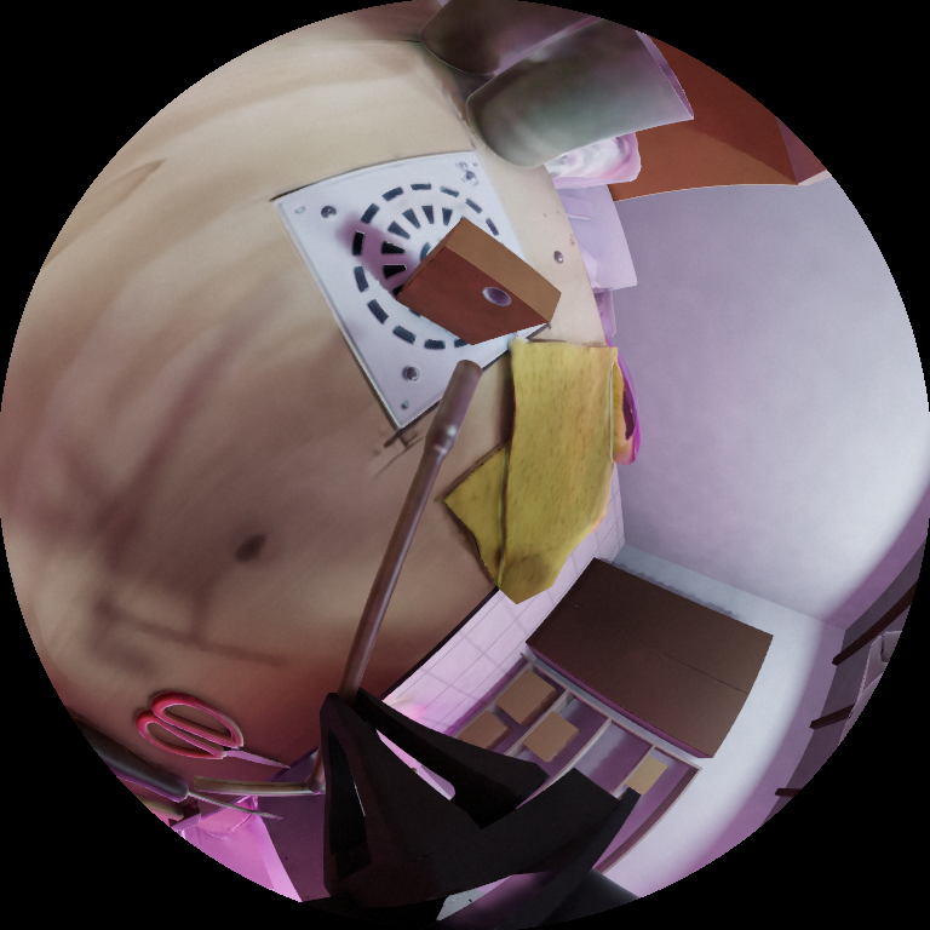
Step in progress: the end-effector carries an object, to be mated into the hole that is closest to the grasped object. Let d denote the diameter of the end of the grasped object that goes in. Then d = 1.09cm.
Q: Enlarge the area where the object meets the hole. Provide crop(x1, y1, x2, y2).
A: crop(360, 240, 600, 480)
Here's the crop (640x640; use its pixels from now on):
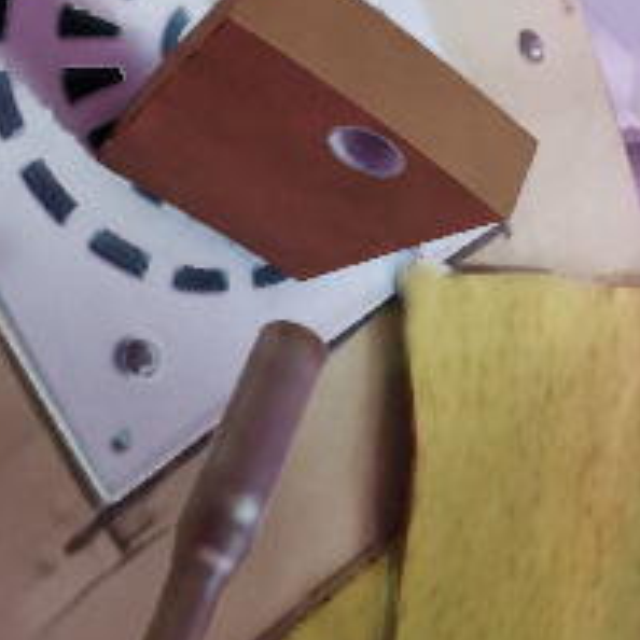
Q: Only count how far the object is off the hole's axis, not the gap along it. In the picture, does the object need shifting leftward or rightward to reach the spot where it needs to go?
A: It needs shifting leftward.
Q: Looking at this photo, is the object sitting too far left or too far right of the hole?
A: It's sitting too far right.
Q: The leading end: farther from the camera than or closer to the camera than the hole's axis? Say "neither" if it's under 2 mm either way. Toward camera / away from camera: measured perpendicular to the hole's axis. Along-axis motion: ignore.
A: neither
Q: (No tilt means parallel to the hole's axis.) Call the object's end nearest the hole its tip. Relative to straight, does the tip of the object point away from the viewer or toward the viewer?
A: away
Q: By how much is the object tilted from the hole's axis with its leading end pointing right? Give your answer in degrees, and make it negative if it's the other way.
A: -1
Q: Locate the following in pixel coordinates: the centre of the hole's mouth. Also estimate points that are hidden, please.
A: (365, 151)
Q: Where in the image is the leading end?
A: (296, 338)
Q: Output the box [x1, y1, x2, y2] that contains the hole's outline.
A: [332, 128, 399, 173]
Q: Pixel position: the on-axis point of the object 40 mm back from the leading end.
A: (194, 583)
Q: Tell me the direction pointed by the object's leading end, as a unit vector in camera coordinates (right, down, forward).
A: [0.35, -0.92, 0.19]
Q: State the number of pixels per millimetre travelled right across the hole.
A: 6.2
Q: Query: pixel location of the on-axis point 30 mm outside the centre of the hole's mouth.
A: (293, 305)
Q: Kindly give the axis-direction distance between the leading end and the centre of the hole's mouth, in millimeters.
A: 34.6 mm
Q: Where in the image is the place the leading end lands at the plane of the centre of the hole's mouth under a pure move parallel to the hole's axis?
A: (378, 158)
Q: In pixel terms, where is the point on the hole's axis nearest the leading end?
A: (281, 331)
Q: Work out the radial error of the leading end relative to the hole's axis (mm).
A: 2.4 mm
